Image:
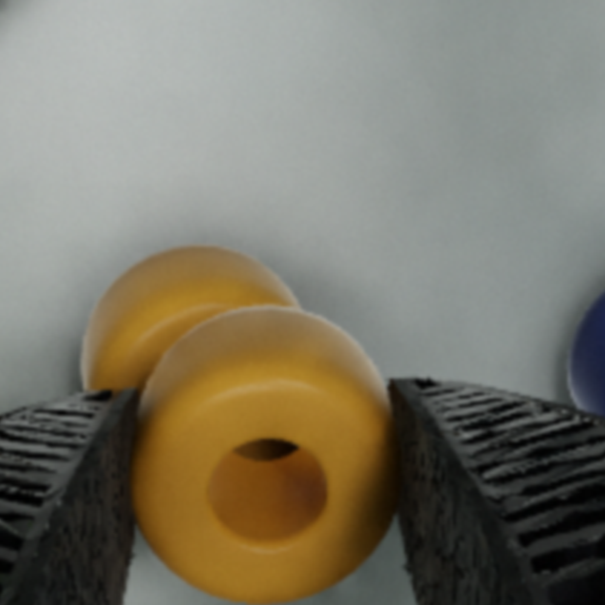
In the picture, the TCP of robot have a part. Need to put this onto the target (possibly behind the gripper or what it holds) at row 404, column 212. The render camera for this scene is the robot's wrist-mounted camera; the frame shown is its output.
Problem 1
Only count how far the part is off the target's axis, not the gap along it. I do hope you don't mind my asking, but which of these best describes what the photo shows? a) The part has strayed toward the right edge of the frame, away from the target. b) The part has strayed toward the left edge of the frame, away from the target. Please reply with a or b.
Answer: a

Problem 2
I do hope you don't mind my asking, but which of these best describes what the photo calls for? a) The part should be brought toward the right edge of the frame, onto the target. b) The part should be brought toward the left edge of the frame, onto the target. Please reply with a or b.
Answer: b

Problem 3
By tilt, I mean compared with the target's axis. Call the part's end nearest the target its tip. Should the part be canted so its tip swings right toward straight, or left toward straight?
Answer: Left

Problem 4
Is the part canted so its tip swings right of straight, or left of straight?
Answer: Right

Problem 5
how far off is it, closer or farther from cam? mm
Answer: farther, 1.7 mm

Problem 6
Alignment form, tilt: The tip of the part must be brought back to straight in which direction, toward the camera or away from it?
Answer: The tip must be brought back 4° toward the camera.
